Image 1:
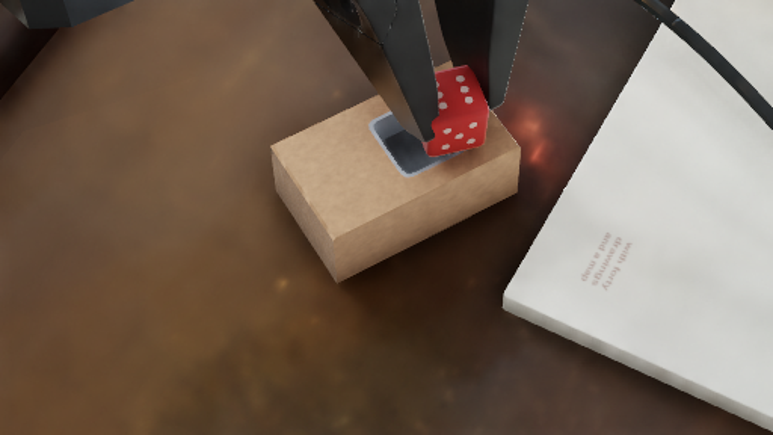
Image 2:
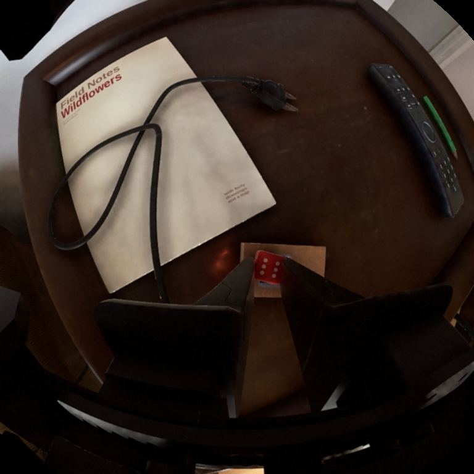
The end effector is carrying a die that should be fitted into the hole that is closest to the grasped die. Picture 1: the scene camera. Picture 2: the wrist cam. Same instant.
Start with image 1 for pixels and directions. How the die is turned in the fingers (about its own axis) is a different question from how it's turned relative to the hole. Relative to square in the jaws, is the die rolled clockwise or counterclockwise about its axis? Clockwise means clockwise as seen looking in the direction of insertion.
Clockwise
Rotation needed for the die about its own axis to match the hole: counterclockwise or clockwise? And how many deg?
Counterclockwise, 13°
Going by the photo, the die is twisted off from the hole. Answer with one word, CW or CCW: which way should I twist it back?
CCW
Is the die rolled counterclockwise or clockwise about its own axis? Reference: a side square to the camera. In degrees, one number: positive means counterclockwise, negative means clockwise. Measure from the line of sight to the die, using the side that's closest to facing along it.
23
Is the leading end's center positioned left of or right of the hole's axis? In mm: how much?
Right, 6.4 mm
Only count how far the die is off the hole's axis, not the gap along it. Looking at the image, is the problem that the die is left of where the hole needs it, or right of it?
It's right of it.
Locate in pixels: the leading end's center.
[447, 129]
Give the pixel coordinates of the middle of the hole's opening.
[419, 134]
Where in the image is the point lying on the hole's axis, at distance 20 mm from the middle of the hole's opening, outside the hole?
[419, 81]
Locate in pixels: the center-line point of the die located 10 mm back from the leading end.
[450, 103]
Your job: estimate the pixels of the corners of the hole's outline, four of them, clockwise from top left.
[369, 124], [431, 94], [469, 145], [406, 176]
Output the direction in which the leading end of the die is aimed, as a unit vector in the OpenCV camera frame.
[-0.03, 0.54, 0.84]
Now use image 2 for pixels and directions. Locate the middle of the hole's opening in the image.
[275, 270]
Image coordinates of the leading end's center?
[265, 265]
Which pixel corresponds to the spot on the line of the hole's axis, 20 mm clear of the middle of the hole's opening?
[285, 276]
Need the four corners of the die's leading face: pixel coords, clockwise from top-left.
[256, 249], [281, 256], [274, 281], [249, 274]
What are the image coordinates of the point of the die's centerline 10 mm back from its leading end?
[268, 267]
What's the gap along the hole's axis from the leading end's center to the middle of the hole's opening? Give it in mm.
1.3 mm
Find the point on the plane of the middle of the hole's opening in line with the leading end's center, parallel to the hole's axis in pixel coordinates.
[265, 265]
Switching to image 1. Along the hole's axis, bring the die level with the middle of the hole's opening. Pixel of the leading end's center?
[447, 132]
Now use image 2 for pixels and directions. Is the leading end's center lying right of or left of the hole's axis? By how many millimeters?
Left, 5.6 mm
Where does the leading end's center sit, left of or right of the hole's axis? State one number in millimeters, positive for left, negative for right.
5.6
